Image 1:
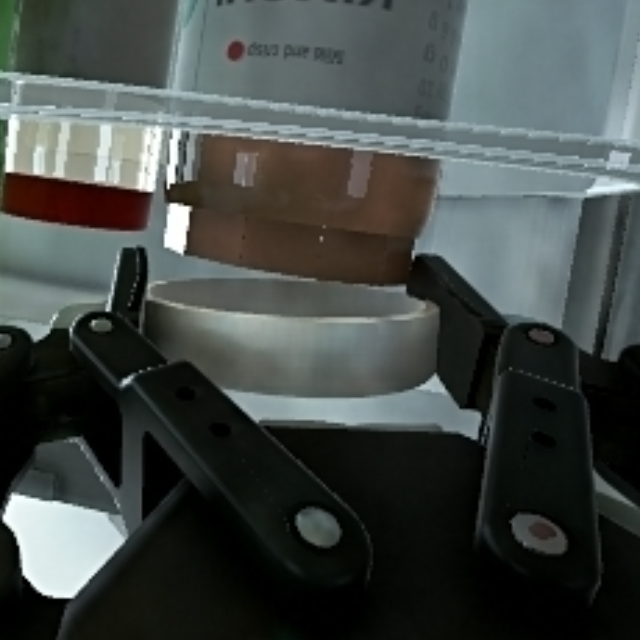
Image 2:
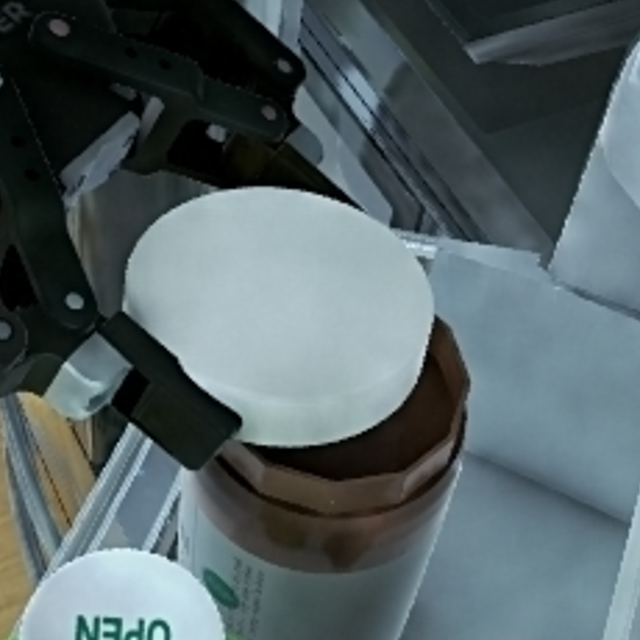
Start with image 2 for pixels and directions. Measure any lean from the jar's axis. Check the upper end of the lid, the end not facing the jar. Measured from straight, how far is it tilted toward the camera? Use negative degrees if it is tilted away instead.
-7°
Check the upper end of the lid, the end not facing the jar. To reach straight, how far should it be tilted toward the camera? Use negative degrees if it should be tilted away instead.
7°
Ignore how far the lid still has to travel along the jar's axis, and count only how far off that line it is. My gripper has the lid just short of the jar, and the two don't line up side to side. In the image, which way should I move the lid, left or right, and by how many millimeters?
Right, 17 mm
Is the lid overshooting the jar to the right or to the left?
left
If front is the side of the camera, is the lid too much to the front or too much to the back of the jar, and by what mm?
Too much to the back, 4 mm.
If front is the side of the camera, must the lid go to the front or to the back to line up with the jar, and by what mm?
To the front, 4 mm.
